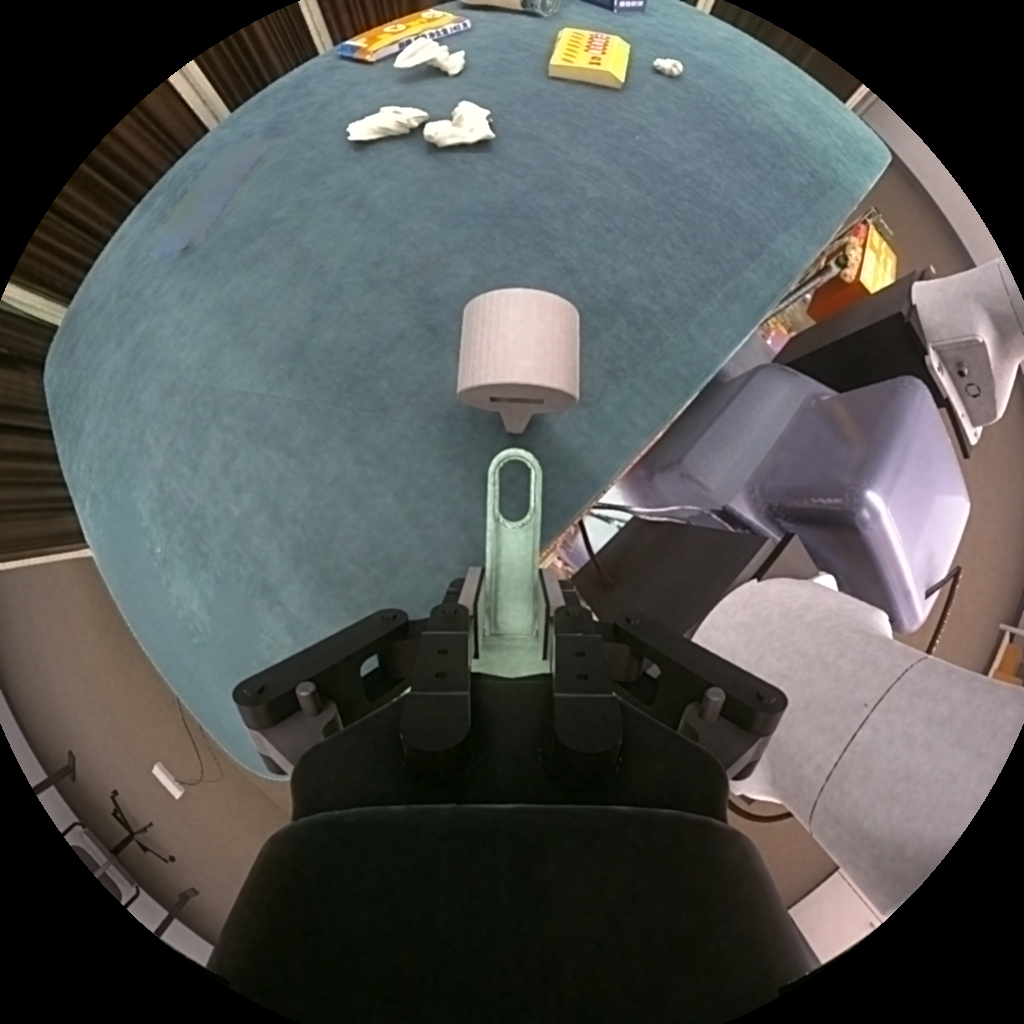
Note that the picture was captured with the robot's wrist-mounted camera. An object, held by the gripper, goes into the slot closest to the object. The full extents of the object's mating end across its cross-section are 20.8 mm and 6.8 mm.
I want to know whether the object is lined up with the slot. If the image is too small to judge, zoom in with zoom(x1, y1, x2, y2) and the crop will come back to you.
zoom(330, 340, 680, 690)
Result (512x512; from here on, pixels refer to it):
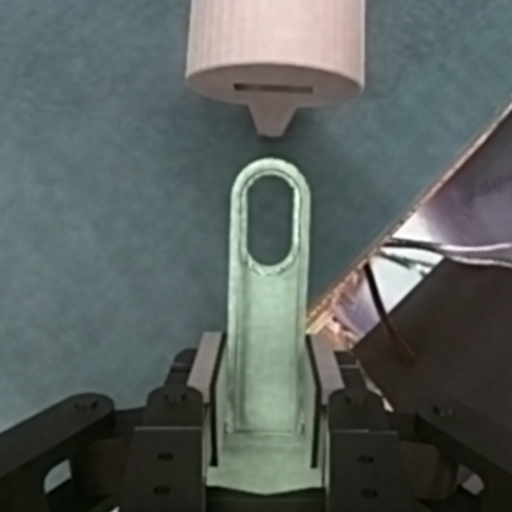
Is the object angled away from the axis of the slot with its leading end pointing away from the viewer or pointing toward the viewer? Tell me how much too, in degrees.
10.3° toward
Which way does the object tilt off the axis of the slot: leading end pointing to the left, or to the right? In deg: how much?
0.6° left
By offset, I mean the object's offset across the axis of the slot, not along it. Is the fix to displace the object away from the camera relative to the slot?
Yes
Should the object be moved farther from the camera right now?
Yes
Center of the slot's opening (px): (274, 88)
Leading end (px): (271, 158)
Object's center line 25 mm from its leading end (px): (268, 253)
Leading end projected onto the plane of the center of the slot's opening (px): (275, 83)
